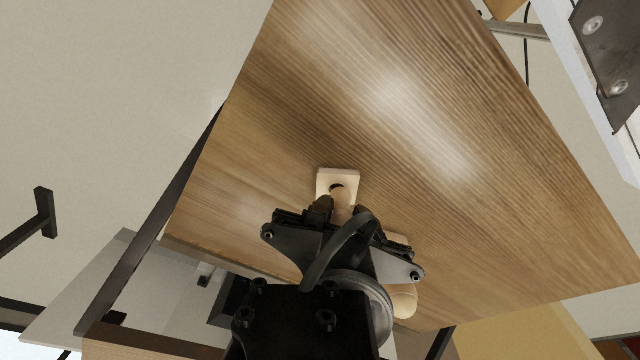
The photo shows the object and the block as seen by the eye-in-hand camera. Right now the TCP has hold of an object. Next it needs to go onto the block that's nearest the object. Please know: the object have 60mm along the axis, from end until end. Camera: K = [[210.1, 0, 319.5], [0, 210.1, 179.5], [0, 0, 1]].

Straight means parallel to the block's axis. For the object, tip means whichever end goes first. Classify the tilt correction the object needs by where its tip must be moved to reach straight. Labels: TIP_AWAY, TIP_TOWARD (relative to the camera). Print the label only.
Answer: TIP_TOWARD
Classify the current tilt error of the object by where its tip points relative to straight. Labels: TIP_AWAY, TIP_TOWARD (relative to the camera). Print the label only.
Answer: TIP_AWAY
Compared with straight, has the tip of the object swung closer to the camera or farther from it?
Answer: farther
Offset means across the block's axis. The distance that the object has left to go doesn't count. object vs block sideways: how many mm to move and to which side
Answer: 4.0 mm, left
